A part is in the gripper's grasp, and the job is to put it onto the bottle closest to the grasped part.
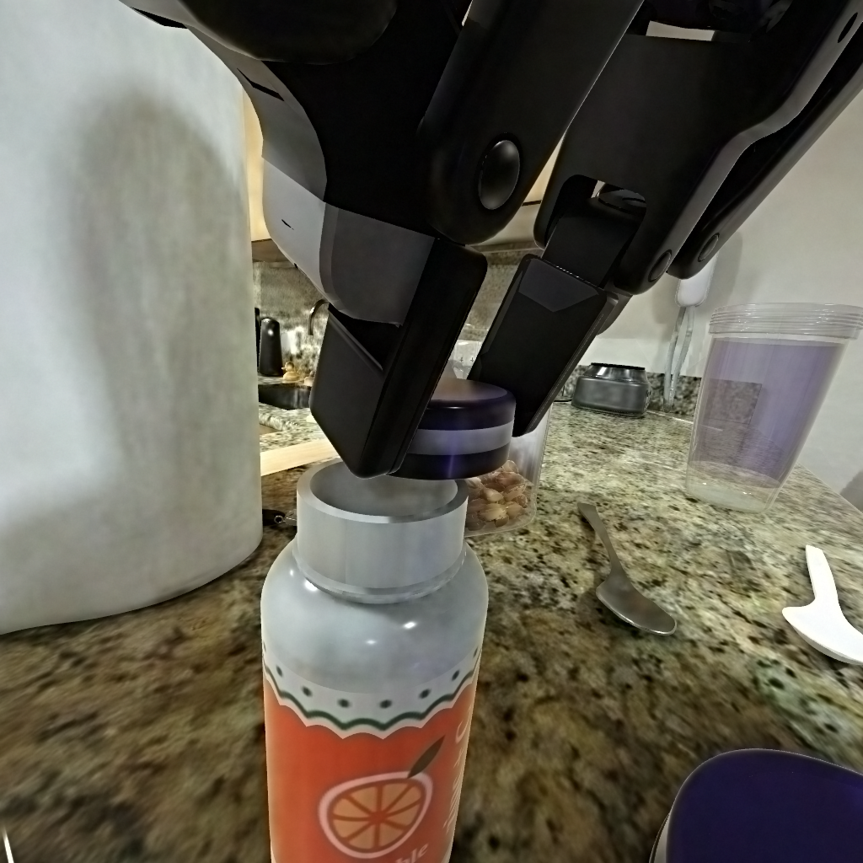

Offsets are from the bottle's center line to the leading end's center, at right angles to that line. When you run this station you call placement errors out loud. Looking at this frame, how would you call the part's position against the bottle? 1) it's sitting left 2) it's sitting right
2
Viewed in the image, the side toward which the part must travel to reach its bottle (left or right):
Left
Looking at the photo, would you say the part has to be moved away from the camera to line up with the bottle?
No
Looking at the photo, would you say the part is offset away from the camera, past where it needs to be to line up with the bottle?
Yes
